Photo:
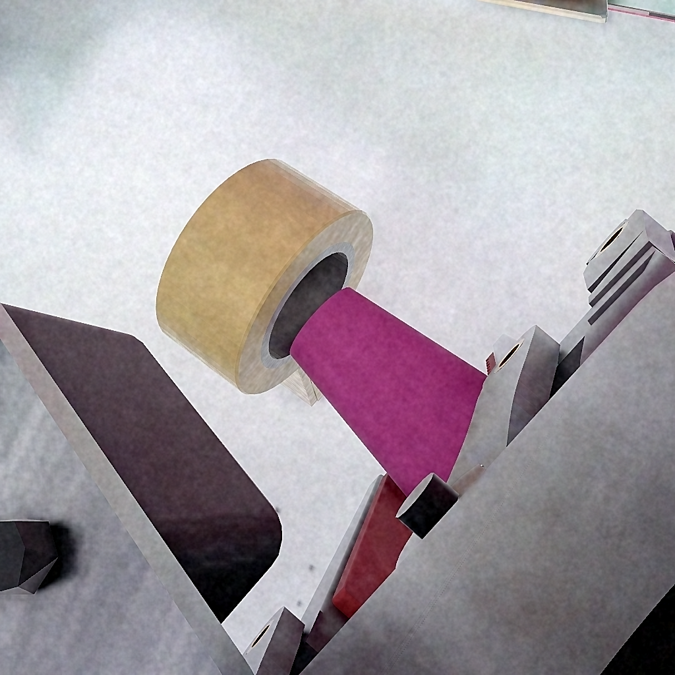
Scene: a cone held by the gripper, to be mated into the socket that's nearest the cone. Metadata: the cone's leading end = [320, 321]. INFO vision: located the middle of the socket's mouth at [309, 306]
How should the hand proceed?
Tilt the cone's rear end 6.4 degrees toward the top of the picture and 4.5 degrees to the near side, pivoting on its leading end. Shift the cone 1.5 mm toward the top of the picture and 1.8 mm to the far side. Then push it straight in.

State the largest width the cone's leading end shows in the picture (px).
92

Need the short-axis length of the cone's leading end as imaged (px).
21

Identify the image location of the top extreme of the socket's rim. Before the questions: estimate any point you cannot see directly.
[345, 254]

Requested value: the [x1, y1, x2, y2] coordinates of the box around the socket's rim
[268, 252, 347, 358]

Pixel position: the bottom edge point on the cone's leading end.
[290, 356]

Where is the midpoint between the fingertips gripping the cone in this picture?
[471, 445]

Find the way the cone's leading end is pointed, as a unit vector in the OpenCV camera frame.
[-0.74, -0.65, 0.20]

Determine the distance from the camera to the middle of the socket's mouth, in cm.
18.3 cm

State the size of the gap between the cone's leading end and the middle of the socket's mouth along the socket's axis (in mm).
5.1

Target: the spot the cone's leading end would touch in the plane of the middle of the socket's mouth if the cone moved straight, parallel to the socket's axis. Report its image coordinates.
[304, 310]

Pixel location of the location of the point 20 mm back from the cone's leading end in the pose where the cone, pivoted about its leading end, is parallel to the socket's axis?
[388, 368]
